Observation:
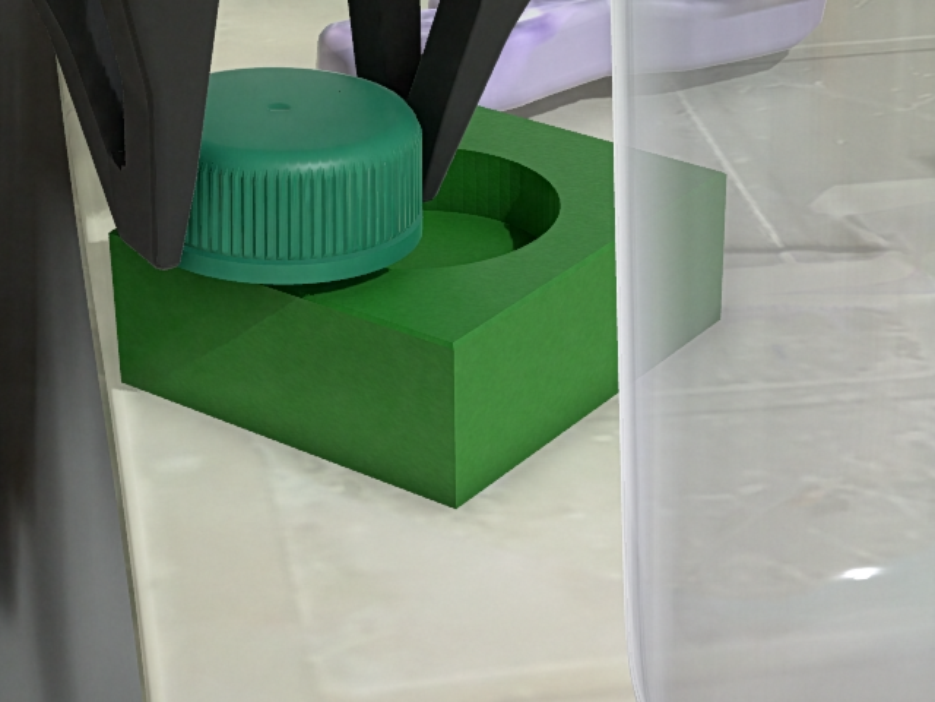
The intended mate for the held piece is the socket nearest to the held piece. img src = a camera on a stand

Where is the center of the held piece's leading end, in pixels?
[280, 226]
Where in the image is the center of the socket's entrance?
[415, 204]
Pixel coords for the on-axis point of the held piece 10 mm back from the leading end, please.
[280, 164]
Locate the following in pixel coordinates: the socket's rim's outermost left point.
[269, 209]
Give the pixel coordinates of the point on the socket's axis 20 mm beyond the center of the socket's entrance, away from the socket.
[412, 85]
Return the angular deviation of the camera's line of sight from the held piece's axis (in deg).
67
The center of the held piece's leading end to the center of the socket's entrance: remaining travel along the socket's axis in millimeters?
2.6 mm
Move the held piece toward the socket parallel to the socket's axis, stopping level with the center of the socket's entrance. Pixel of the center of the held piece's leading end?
[280, 242]
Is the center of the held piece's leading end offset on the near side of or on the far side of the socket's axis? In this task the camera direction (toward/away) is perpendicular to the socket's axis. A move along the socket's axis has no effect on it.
Near side
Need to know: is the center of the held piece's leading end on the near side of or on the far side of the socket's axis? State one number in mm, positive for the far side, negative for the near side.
-11.9
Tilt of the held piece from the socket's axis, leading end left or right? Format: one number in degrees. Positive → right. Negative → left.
-3
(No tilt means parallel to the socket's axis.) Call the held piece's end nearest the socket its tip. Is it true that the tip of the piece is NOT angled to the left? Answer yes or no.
no
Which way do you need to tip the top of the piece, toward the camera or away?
toward
